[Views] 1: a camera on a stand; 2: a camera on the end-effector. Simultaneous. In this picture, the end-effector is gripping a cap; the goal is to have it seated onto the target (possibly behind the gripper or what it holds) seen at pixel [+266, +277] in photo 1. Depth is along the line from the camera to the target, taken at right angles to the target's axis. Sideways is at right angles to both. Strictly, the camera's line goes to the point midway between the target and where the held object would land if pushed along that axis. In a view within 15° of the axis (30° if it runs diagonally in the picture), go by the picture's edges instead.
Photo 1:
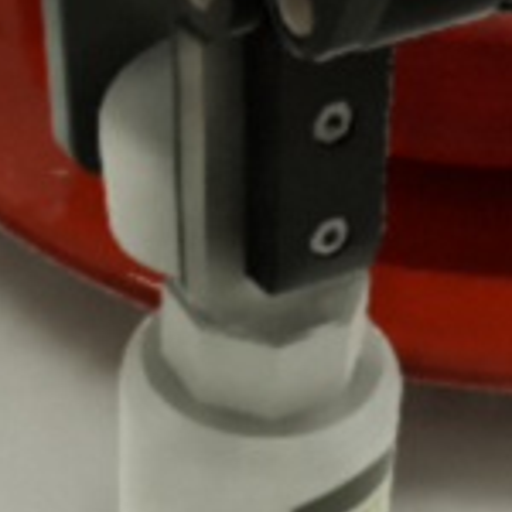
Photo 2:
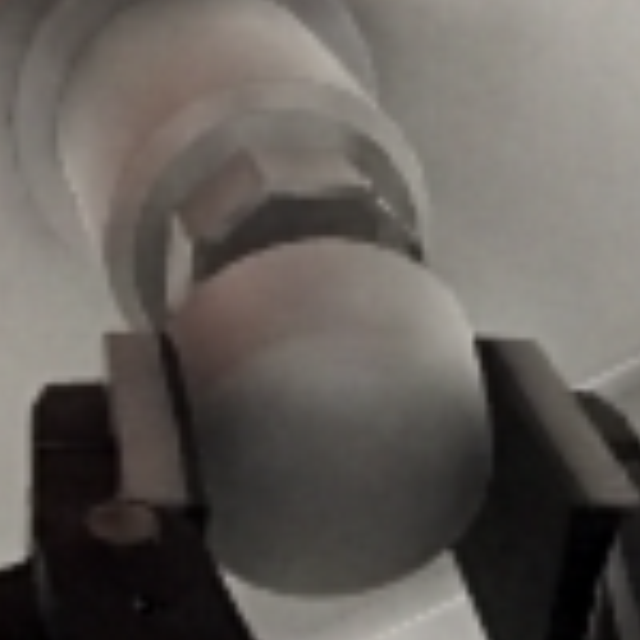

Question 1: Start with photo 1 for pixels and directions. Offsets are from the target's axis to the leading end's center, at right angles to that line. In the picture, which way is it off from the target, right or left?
left
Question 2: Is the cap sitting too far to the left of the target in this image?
Yes
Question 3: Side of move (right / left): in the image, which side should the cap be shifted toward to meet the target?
Right
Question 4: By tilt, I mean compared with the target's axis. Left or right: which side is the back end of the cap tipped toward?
Left
